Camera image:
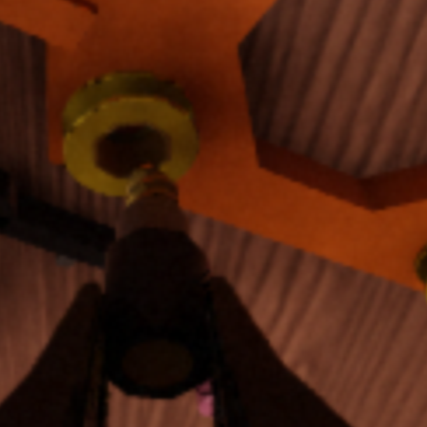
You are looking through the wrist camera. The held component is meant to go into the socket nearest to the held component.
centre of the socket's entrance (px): (132, 152)
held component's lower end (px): (151, 181)
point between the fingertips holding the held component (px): (155, 302)
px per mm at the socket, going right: 4.0
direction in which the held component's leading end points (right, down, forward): [-0.02, -0.58, 0.82]
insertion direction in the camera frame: [-0.11, -0.69, 0.72]
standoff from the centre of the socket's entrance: 13 mm
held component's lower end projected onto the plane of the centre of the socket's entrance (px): (145, 143)
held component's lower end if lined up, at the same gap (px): (138, 189)
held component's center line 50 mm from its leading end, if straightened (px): (181, 371)

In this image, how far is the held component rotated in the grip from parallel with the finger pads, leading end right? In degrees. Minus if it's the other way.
0

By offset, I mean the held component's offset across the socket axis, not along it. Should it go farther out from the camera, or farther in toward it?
Farther out from the camera, 2 mm.

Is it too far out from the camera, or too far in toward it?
Too far in toward the camera, 2 mm.

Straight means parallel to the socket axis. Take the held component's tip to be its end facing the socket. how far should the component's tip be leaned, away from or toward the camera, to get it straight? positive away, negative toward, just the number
-9°

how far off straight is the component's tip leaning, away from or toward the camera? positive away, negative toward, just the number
+9°
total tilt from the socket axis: 10 degrees
